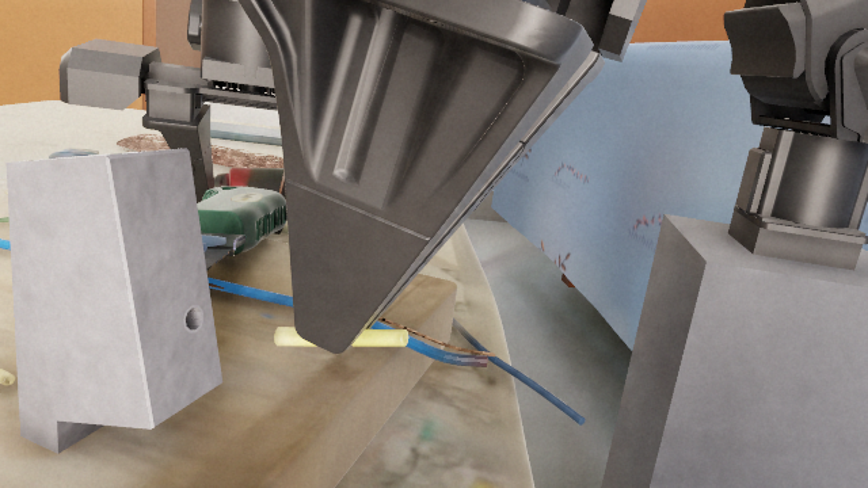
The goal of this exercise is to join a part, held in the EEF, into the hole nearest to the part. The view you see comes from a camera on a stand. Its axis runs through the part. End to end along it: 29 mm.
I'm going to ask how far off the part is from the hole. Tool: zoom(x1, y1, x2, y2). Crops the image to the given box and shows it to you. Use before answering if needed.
zoom(120, 168, 440, 488)
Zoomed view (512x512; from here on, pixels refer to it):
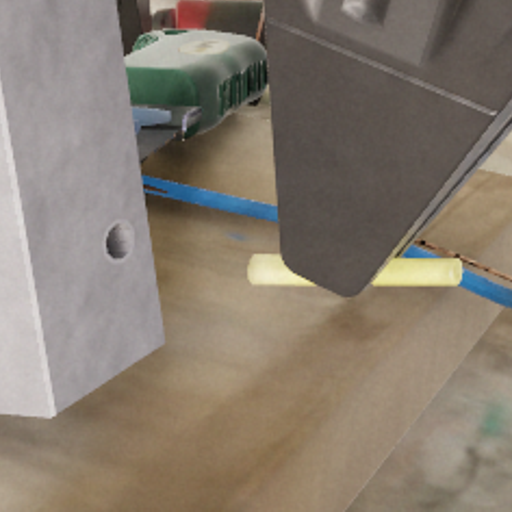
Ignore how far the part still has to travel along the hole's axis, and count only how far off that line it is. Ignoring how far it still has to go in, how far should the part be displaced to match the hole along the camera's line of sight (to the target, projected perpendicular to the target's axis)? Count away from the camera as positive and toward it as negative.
-6.2 mm
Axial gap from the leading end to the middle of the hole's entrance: 17.0 mm
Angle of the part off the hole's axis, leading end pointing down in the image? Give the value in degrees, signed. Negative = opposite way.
+1
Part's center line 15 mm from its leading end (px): (358, 270)
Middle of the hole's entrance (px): (119, 241)
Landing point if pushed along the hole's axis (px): (147, 265)
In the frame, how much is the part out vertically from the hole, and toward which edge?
3.1 mm, toward the bottom edge
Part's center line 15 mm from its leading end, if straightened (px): (358, 272)
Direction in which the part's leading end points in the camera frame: [-0.95, 0.03, 0.31]
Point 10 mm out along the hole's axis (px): (183, 243)
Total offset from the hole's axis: 6.9 mm
